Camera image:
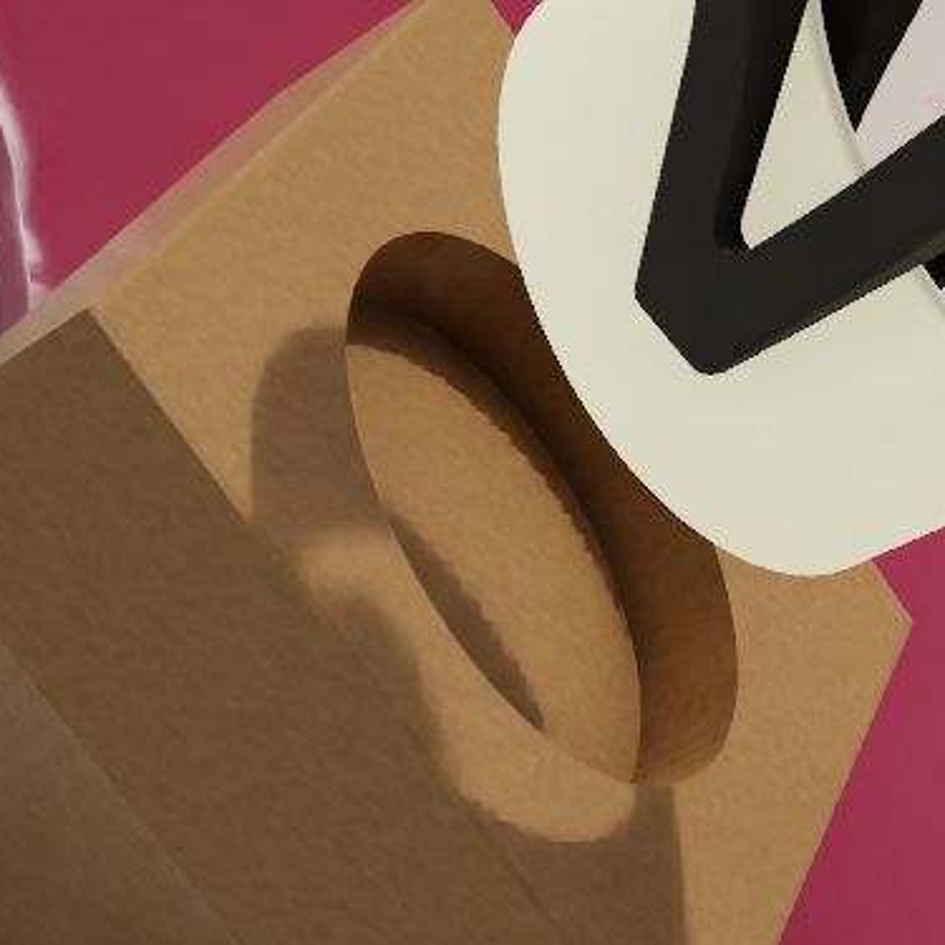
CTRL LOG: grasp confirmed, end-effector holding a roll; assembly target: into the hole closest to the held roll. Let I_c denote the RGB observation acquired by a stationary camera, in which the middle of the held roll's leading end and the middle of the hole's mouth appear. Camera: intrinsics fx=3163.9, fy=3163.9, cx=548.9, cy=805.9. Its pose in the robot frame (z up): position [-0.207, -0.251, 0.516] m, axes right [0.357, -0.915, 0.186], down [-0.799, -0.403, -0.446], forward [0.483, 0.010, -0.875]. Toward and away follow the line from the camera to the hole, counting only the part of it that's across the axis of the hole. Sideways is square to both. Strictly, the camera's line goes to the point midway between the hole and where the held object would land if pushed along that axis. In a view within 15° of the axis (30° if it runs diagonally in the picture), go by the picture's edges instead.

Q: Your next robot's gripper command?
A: Swing the roll's back end 3° up in the image and 9° farther from the camera, pivoting on its leading end. Shift the roll 16 mm down in the image and 18 mm farther from the camera. Then slide it straight in.
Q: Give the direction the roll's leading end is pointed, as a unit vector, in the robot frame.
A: [-0.19, 0.55, -0.81]
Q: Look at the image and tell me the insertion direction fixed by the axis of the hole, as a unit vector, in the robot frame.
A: [-0.35, 0.55, -0.76]
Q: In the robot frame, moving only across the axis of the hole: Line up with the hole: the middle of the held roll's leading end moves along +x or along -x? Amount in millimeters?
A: +x, 8 mm
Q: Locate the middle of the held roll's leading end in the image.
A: (719, 274)
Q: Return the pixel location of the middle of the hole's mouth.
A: (553, 505)
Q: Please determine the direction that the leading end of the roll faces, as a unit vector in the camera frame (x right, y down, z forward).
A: [-0.72, 0.29, 0.62]
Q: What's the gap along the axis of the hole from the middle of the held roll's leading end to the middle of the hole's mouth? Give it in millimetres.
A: 48 mm
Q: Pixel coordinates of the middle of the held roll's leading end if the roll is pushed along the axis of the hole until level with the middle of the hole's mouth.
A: (445, 438)
